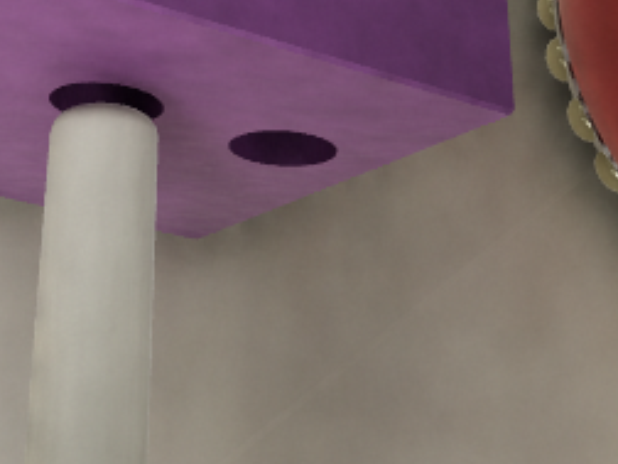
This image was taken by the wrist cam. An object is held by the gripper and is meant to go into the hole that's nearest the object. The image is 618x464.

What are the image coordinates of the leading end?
[105, 115]

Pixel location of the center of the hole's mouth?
[106, 103]

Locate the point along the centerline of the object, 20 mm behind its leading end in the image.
[96, 274]

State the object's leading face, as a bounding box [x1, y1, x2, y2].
[54, 97, 155, 132]

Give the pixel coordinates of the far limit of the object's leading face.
[103, 132]

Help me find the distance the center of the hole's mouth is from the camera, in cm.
16.8 cm

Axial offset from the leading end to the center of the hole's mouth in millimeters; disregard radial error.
4.3 mm

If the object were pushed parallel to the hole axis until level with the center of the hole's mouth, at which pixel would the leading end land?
[108, 83]

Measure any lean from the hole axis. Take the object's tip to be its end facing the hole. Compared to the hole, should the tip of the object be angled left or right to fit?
Right.

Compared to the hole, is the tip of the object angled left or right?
Left.

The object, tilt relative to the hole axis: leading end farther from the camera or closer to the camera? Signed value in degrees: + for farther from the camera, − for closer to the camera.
1

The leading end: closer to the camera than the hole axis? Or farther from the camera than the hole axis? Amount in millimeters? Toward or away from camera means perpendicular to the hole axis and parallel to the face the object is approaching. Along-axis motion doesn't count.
7.6 mm closer

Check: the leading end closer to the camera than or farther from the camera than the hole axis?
Closer
